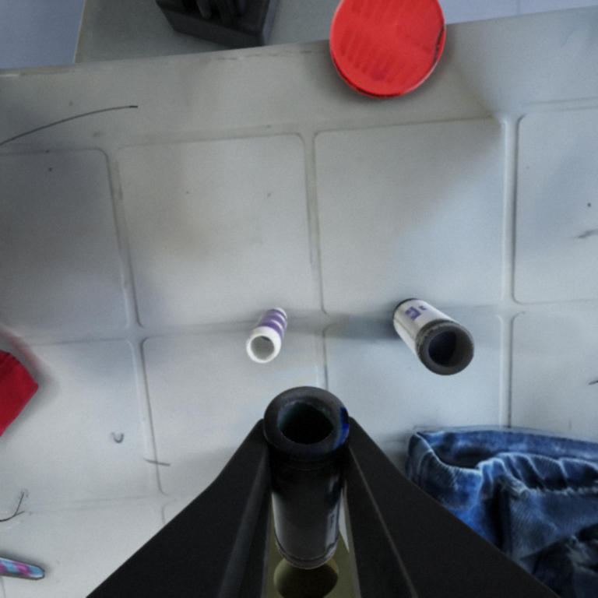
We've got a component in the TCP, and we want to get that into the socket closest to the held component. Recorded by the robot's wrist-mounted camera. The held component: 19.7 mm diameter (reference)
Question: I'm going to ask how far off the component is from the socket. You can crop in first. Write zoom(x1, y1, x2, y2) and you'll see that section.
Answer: zoom(60, 248, 410, 598)
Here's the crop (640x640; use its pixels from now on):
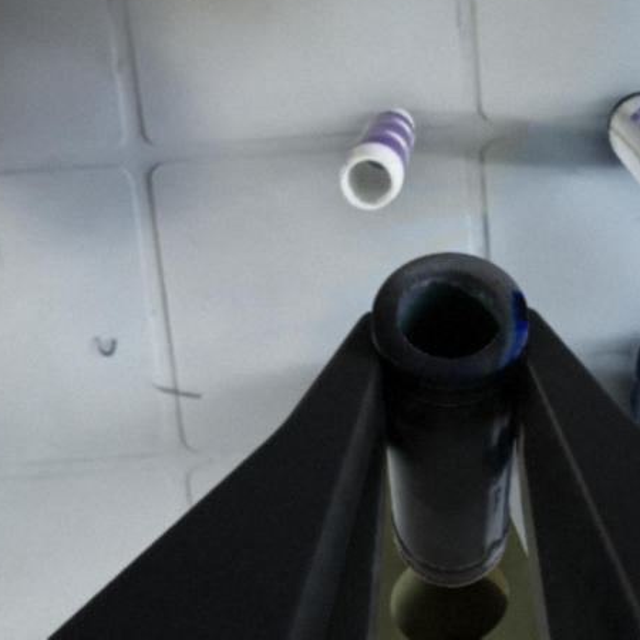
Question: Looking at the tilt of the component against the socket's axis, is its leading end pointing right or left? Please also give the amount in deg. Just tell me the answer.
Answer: left, 3°
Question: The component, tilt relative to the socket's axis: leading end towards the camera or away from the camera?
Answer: away
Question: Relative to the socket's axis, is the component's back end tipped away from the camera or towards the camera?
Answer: towards
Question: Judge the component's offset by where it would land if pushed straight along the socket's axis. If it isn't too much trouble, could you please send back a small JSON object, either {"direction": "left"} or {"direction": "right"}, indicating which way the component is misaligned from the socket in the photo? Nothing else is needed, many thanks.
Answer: {"direction": "right"}
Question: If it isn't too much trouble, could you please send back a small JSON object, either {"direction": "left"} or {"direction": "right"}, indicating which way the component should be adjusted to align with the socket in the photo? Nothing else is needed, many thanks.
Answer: {"direction": "left"}
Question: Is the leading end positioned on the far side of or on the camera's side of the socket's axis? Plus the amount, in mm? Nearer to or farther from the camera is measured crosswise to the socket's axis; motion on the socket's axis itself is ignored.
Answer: far side, 0.3 mm
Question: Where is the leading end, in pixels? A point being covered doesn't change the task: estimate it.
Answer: (450, 522)
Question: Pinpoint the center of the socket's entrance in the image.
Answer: (449, 595)
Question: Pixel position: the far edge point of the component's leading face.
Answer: (444, 465)
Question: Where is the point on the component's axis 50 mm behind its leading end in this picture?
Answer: (449, 345)
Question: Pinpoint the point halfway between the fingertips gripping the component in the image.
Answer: (449, 343)
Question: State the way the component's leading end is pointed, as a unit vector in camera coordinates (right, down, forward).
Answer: [0.01, 0.80, 0.60]
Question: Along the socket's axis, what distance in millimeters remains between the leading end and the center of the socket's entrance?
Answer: 13.7 mm
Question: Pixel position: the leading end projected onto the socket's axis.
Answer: (440, 525)
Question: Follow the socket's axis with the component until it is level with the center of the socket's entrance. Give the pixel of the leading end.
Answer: (459, 592)
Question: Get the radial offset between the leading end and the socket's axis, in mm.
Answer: 1.8 mm
